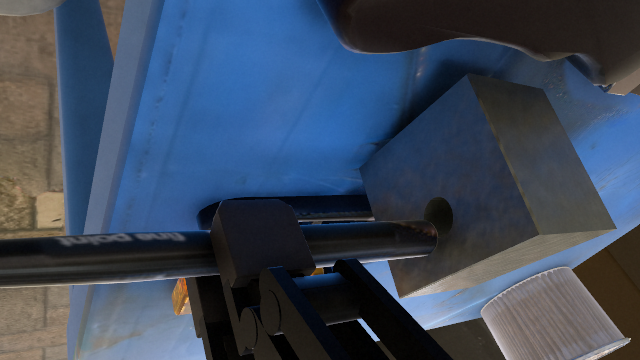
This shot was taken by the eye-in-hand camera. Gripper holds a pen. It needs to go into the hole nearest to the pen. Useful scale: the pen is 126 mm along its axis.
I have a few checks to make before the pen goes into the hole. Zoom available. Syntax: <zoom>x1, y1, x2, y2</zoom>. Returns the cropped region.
<zoom>330, 170, 490, 330</zoom>
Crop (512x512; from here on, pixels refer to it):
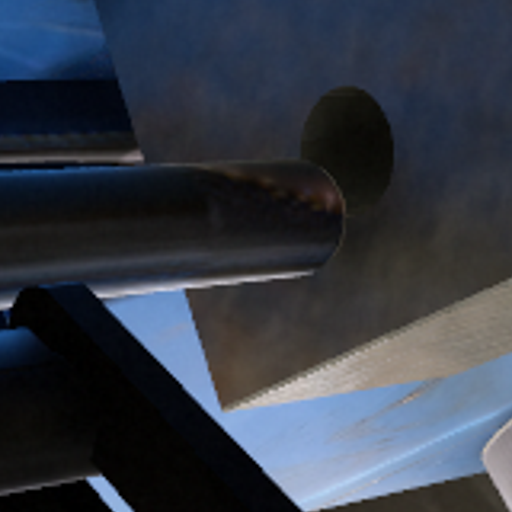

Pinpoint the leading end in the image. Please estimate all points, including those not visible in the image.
(312, 216)

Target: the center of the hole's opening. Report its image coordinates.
(344, 150)

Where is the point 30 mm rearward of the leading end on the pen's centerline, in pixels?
(59, 230)

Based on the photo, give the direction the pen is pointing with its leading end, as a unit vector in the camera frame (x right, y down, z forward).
[0.84, 0.03, 0.55]

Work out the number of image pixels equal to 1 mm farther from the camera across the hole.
7.9

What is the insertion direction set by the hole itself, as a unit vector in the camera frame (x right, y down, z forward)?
[0.84, 0.02, 0.55]

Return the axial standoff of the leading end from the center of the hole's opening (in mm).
2.4 mm

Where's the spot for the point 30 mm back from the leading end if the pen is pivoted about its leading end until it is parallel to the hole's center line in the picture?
(59, 233)

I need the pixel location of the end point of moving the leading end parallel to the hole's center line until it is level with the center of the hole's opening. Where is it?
(329, 214)

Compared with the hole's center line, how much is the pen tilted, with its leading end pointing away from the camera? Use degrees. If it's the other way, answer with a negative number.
0.1

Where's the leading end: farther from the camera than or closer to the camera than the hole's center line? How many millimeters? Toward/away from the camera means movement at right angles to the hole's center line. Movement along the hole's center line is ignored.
farther, 2.6 mm

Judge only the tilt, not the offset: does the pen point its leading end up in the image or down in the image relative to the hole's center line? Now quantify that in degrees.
down, 0.5 degrees
